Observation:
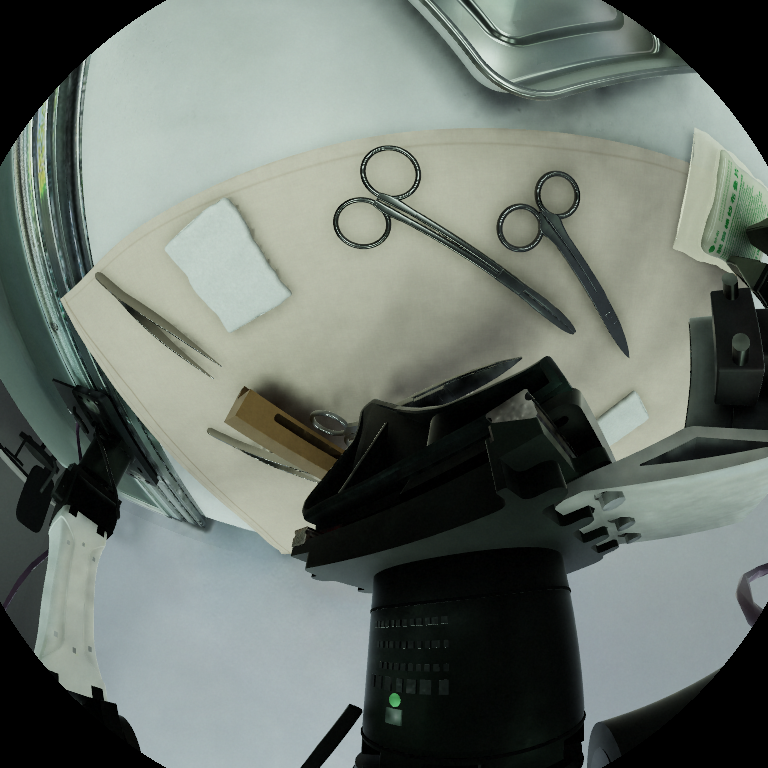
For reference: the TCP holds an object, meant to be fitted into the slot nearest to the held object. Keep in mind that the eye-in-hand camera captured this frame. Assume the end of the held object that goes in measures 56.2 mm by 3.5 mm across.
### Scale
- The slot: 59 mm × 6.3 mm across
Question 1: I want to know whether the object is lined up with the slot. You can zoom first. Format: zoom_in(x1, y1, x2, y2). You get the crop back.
zoom_in(210, 200, 630, 620)
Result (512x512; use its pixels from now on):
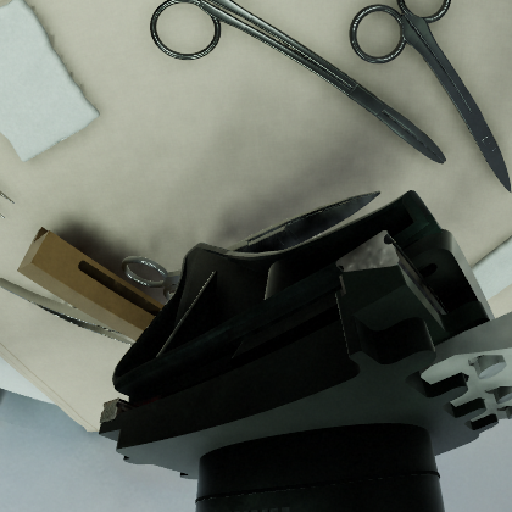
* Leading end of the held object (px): (153, 290)
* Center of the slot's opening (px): (122, 290)
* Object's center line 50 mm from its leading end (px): (208, 268)
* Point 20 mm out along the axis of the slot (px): (139, 288)
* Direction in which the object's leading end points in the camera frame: [-0.64, 0.35, 0.68]
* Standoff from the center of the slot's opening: 0.57 cm
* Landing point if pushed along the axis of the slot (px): (148, 291)
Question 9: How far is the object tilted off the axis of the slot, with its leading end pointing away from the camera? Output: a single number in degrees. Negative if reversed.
-1
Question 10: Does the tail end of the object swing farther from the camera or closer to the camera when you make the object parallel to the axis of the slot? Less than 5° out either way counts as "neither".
neither
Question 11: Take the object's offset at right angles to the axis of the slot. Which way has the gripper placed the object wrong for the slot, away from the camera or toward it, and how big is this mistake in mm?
Away from the camera, 17.2 mm.
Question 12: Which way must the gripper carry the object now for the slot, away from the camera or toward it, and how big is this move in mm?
Toward the camera, 17.2 mm.
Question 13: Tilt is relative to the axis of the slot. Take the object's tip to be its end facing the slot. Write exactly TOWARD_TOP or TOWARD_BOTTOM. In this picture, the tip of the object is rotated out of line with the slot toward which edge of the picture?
TOWARD_BOTTOM
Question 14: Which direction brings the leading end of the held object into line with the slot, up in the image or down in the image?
Up
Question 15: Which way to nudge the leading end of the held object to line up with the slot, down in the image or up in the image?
Up
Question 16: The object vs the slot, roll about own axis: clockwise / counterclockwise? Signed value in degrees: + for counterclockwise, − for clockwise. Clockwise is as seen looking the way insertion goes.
0
